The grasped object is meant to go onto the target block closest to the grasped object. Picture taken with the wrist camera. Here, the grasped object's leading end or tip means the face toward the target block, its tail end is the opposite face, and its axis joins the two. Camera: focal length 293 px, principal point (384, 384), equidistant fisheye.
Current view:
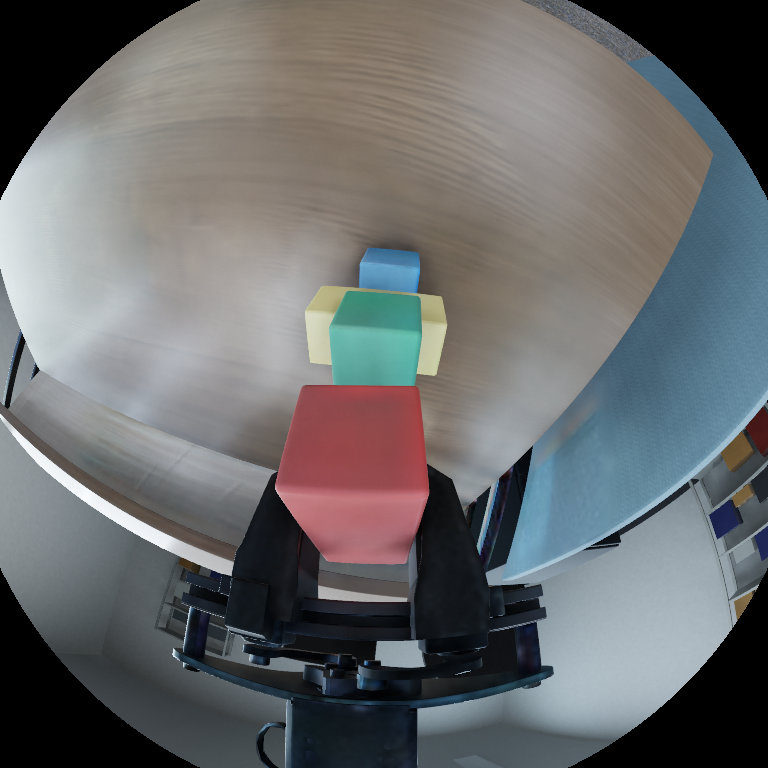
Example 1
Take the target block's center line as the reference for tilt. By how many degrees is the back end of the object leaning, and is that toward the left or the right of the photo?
5°, toward the right.
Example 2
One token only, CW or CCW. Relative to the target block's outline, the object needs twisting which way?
CW
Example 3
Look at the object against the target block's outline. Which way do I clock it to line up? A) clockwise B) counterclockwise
A
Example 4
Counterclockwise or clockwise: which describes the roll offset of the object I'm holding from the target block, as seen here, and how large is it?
Counterclockwise, 3°.
